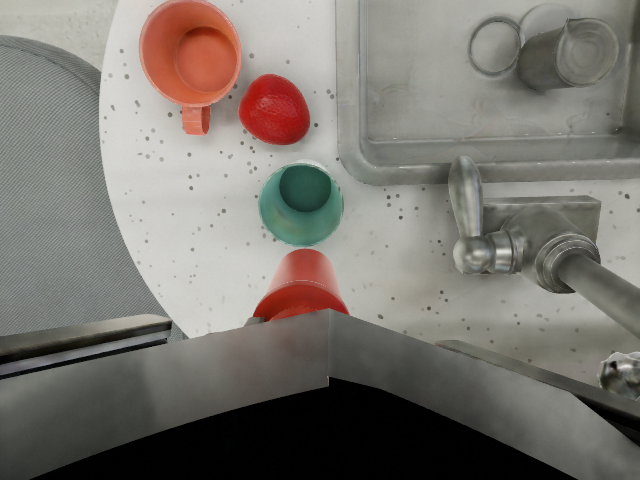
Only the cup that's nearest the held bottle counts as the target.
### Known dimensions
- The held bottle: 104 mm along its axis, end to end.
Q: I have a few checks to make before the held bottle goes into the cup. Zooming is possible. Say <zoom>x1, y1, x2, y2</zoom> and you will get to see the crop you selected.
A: <zoom>160, 150, 440, 430</zoom>
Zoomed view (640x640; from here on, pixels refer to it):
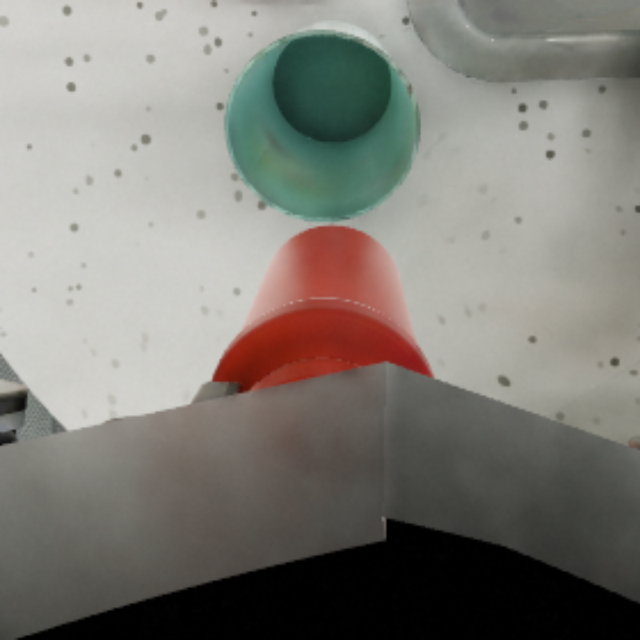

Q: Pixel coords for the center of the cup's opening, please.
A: x=322, y=129

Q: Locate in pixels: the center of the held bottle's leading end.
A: x=332, y=290

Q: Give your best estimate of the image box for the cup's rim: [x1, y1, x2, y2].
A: [229, 36, 414, 218]

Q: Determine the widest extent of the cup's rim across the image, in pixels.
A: 187

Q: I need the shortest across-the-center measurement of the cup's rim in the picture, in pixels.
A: 181

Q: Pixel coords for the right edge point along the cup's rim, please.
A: x=414, y=142

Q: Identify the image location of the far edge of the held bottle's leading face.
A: x=322, y=355

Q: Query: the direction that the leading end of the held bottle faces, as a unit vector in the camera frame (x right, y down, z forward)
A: [-0.01, -0.20, 0.98]

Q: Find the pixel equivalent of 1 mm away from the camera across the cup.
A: 4.0

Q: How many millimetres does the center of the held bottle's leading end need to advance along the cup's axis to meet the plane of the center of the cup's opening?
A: Unclear when looking along the axis: about 25 to 52 mm. A look from the side would help.

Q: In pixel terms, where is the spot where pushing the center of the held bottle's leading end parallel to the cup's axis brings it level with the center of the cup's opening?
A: x=336, y=247

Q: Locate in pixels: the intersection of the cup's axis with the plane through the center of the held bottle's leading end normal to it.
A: x=316, y=158

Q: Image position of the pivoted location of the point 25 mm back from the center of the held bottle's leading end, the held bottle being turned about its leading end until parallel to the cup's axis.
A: x=328, y=334

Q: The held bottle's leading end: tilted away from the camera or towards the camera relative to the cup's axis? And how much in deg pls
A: 4° away

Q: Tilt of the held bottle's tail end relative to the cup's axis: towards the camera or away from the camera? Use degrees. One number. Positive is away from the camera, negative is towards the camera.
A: -4

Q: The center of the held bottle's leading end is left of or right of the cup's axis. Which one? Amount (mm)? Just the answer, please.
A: 7.8 mm right

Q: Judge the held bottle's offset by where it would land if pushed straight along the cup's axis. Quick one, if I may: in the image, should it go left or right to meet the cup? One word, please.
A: left

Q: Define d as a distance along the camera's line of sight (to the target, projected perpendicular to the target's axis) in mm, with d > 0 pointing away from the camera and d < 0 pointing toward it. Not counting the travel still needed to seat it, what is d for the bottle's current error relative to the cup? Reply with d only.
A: 29.7

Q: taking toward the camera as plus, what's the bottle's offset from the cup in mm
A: -29.7 mm
